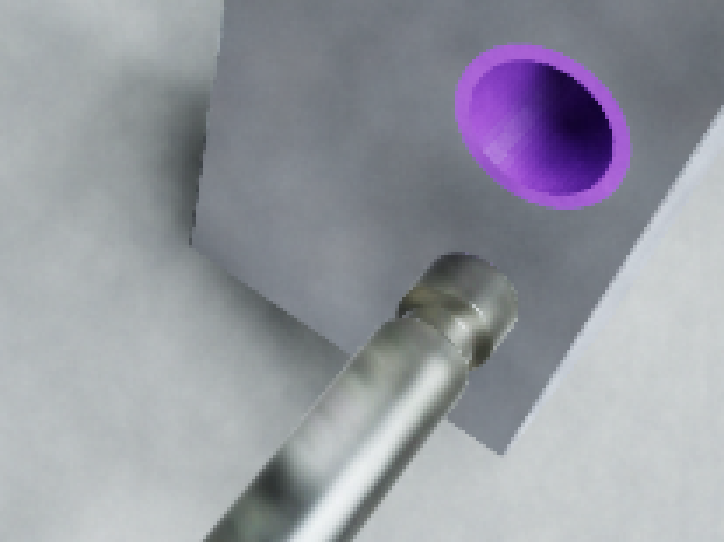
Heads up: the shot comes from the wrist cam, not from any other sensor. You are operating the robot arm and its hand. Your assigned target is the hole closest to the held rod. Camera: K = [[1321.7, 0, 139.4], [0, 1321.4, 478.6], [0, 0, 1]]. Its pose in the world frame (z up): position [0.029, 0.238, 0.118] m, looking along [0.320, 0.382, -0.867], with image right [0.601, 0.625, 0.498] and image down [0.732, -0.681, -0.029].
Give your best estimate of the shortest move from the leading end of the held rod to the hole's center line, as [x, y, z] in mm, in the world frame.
[-7.6, 0.0, 6.4]
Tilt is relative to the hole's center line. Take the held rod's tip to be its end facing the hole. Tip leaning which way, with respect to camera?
Away from the camera.
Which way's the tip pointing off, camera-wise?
Away from the camera.
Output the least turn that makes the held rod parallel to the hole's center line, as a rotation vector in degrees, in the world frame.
[6, 0, 2]
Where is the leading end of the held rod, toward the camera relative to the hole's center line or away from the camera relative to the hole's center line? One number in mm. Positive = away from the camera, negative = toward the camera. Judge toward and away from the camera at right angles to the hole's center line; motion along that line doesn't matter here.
9.0
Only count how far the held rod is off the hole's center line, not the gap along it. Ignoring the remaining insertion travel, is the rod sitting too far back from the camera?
Yes.
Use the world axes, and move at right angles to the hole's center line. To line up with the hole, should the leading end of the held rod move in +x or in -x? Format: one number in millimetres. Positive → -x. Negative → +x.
7.6
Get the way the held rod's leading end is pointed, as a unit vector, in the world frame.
[0.03, 0.99, -0.11]
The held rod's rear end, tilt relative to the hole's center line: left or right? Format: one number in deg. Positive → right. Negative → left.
1
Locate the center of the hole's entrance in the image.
(539, 130)
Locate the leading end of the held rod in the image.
(472, 293)
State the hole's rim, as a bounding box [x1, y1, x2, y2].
[469, 60, 613, 194]
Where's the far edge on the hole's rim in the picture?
(504, 173)
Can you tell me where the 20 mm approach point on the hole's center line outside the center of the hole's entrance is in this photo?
(389, 300)
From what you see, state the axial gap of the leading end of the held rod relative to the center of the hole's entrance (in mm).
8.3 mm
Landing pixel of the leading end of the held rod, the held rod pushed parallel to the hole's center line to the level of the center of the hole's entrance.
(526, 228)
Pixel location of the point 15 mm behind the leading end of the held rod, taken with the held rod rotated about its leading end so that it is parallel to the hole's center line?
(363, 421)
